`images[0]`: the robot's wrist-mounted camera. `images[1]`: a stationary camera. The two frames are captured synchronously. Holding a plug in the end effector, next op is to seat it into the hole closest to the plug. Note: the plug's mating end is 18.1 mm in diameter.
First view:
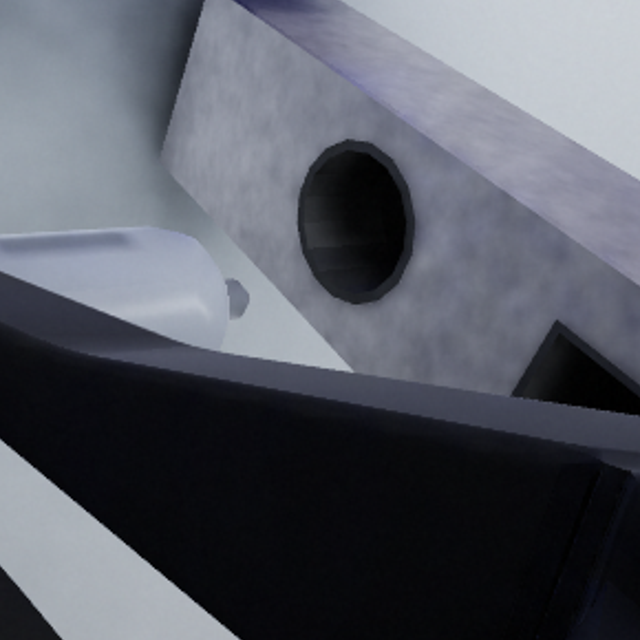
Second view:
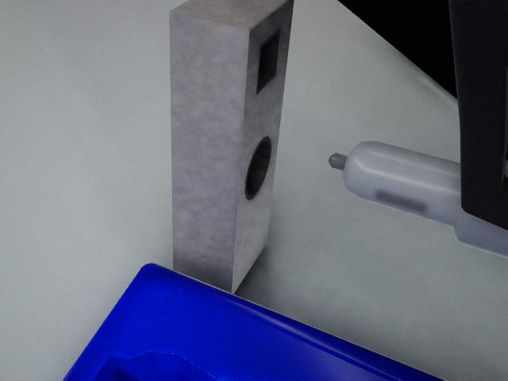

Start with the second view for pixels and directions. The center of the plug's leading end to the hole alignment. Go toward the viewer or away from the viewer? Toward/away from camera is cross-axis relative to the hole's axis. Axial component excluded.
Away
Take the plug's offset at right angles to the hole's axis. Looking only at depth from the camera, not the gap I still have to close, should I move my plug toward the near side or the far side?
Toward the far side.
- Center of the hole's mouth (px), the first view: [351, 222]
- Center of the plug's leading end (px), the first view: [244, 297]
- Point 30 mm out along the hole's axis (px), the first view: [158, 234]
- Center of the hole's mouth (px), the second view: [258, 168]
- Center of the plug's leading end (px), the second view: [329, 158]
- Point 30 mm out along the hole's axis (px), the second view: [345, 195]
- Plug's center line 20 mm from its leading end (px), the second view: [391, 176]
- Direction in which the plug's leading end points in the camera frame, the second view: [-0.92, -0.29, 0.28]
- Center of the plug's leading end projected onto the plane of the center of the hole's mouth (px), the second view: [264, 140]
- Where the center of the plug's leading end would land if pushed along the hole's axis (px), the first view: [386, 283]
